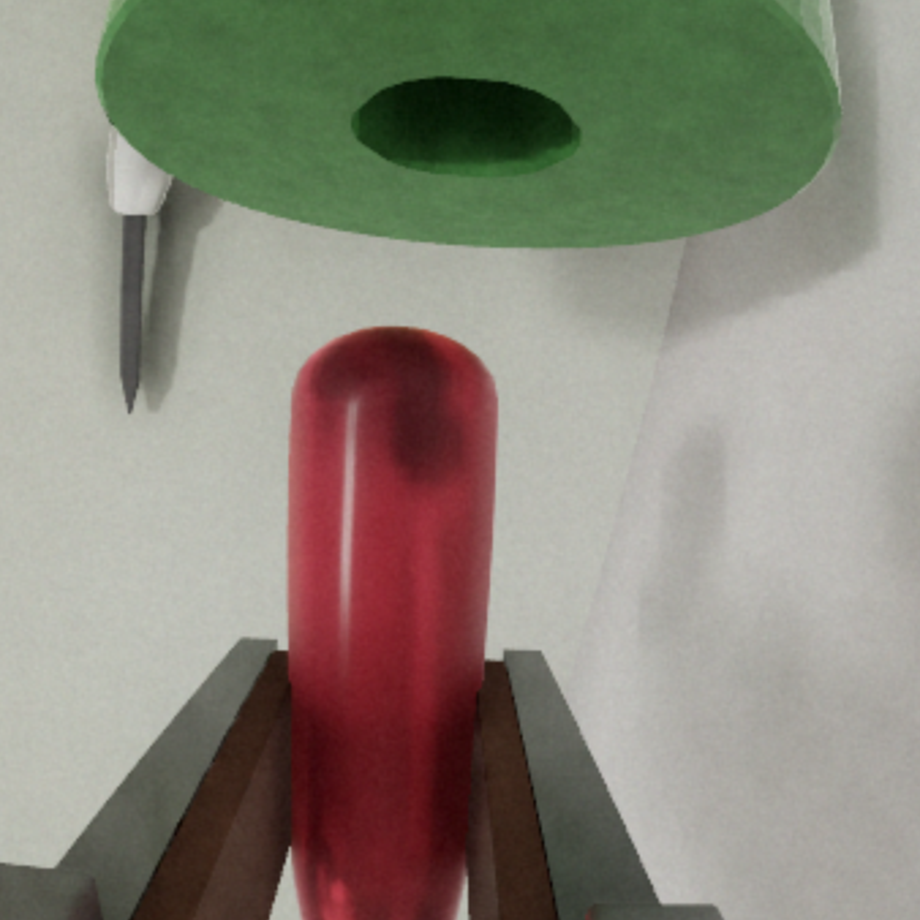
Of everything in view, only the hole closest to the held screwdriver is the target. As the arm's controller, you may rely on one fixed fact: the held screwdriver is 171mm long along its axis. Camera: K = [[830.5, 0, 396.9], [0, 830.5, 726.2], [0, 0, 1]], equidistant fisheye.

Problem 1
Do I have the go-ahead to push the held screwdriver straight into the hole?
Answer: No. Tilt the held screwdriver's rear end 3.2° toward the camera, pivoting on its leading end. Shift the held screwdriver 4.8 mm right and 2.0 mm away from the camera. Then guide it straight in.
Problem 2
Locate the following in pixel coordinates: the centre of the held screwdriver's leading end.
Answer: [397, 328]
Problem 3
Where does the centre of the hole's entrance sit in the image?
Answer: [466, 132]
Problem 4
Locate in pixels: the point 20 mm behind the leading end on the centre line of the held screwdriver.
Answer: [389, 555]
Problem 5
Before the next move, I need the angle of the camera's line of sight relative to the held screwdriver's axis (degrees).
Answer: 79.1
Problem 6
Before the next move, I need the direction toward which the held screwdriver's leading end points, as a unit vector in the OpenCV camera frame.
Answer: [0.04, -0.96, -0.28]
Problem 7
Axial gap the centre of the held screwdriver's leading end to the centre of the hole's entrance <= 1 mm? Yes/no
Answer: no
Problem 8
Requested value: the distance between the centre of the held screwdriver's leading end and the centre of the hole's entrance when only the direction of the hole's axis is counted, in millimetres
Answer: 21.0
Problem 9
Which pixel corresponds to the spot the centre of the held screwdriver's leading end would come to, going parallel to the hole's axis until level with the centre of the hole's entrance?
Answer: [414, 119]
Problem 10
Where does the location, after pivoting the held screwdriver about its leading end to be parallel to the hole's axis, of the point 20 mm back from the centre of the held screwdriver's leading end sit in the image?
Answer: [381, 555]
